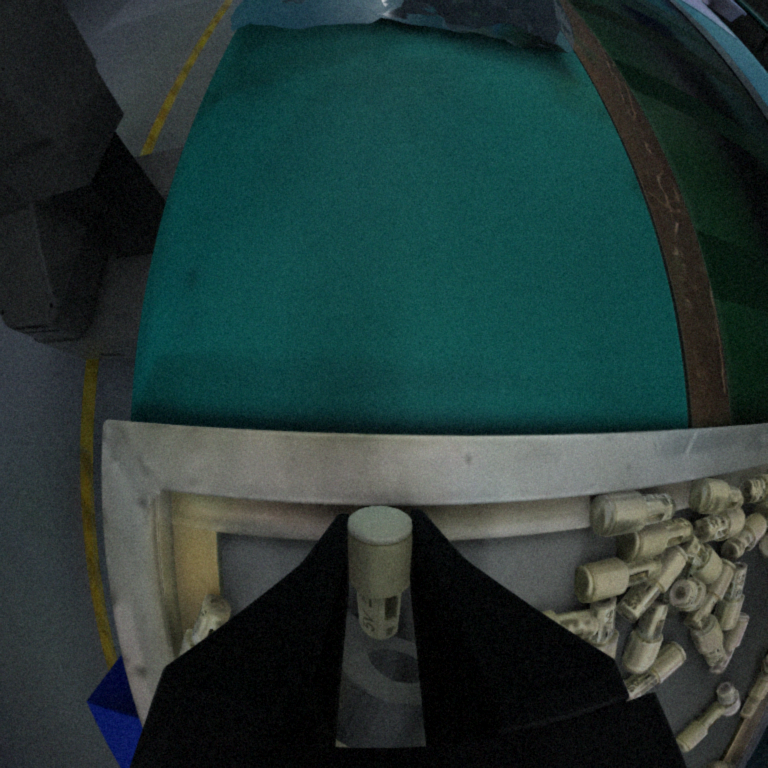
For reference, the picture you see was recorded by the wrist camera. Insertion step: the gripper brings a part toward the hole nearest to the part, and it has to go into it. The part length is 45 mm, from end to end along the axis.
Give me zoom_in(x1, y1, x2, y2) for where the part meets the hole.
zoom_in(190, 450, 480, 740)
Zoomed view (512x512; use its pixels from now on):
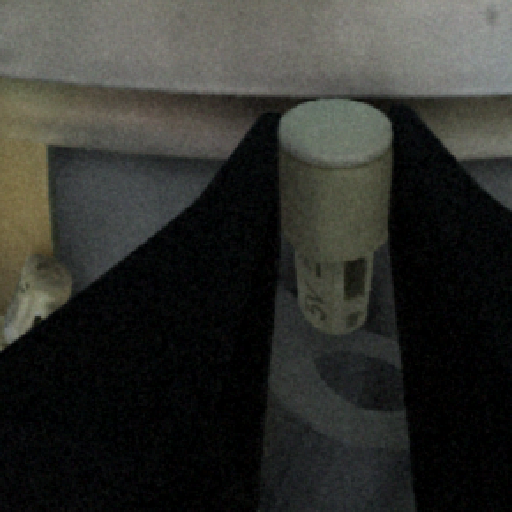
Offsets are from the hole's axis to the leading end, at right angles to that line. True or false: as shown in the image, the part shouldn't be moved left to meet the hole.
True
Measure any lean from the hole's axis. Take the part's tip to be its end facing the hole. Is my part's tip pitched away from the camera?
Yes.
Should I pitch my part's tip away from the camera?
No.
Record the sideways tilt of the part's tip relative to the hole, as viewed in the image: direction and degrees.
Right, 12.4°
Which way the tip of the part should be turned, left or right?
It should be turned to the left.
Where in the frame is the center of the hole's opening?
(366, 380)
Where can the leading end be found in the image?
(332, 310)
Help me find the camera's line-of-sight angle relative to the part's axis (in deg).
42.1°
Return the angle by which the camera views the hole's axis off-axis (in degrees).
60.0°
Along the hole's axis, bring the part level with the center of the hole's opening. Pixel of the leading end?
(309, 364)
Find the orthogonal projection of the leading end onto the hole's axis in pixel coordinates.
(390, 326)
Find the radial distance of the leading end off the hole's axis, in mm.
12 mm
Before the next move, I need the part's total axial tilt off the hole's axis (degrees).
27.6°
